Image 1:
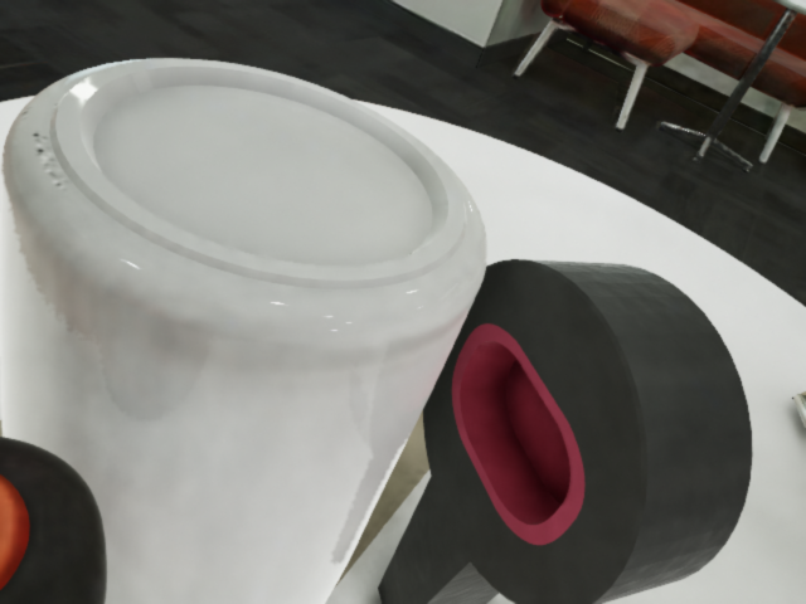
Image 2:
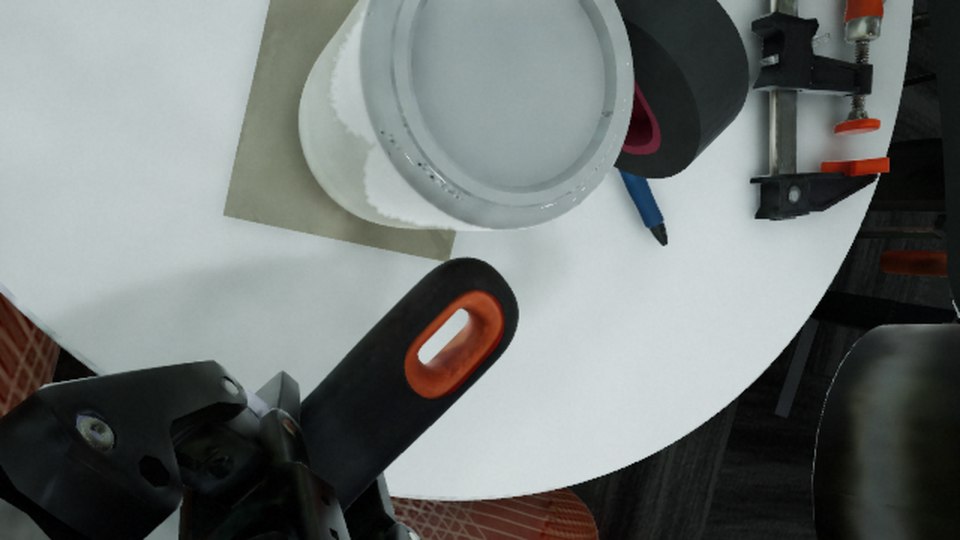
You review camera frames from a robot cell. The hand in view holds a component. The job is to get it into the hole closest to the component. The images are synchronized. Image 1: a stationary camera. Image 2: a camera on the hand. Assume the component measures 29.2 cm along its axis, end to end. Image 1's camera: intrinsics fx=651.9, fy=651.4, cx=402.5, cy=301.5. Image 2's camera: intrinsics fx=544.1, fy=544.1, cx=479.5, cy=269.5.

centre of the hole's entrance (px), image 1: (507, 430)
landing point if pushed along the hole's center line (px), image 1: (565, 478)
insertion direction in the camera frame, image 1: [0.88, 0.00, 0.48]
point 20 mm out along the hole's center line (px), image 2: (579, 134)
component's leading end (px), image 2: (501, 277)
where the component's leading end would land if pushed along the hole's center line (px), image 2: (648, 138)
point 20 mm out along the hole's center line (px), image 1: (426, 439)
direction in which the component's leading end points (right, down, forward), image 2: [0.73, -0.66, 0.17]
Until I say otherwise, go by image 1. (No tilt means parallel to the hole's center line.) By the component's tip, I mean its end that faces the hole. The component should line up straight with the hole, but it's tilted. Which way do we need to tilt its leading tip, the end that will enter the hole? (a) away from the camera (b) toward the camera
a
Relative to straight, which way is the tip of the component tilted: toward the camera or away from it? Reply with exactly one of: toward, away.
toward
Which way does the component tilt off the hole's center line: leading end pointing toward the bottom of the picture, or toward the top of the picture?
up
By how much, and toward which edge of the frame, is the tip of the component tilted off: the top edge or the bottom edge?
2.9° toward the top edge
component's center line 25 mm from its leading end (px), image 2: (447, 327)
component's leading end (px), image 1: (106, 554)
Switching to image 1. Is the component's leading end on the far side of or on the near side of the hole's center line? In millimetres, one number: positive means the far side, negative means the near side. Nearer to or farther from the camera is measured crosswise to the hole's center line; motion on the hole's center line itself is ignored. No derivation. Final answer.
-15.2
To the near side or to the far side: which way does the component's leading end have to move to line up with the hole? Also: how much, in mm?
15.2 mm to the far side
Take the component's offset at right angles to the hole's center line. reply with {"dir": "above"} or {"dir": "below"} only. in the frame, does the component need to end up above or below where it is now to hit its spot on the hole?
{"dir": "above"}
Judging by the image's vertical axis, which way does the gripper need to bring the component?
Up
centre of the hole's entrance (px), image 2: (614, 102)
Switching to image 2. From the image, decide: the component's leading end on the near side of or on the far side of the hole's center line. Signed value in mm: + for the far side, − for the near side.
-0.9
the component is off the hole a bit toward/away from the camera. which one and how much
toward, 0.9 mm
